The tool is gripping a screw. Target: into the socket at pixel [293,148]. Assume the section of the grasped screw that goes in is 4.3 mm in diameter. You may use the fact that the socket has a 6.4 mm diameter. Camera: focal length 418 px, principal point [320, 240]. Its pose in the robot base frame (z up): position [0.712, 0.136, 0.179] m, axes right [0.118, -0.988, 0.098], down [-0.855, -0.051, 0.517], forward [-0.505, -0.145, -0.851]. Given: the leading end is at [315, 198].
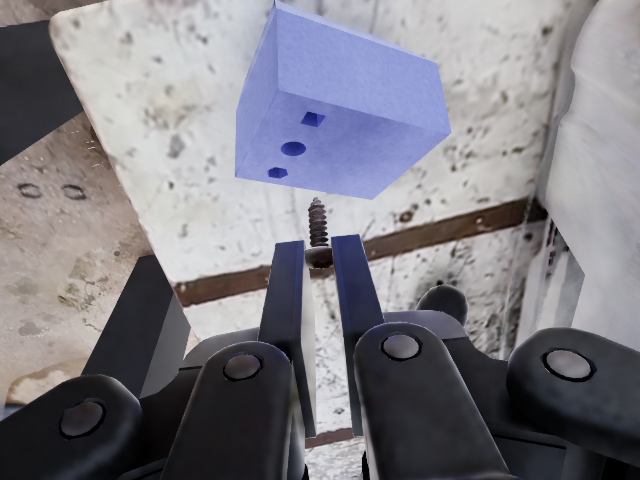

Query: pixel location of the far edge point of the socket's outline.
[293, 156]

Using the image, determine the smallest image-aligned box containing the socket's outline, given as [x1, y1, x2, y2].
[280, 141, 305, 156]

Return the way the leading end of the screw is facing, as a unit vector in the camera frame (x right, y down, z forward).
[-0.06, -0.92, 0.38]

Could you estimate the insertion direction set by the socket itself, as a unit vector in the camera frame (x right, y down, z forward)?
[-0.06, -0.93, 0.37]

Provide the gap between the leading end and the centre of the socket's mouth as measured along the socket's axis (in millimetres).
15.3 mm

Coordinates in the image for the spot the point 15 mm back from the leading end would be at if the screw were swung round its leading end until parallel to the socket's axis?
[319, 257]

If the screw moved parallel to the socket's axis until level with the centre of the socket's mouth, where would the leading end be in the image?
[312, 143]

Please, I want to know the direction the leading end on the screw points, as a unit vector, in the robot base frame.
[0.59, 0.05, -0.80]

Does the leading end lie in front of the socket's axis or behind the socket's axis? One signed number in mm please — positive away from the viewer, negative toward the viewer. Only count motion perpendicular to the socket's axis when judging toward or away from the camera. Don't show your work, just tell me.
-1.9

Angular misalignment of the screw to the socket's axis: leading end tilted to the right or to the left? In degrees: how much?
0°

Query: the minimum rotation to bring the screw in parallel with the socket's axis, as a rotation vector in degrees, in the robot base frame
[0, -1, 0]

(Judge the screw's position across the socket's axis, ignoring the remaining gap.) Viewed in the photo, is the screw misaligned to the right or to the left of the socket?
Right

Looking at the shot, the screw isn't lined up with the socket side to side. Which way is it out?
Right
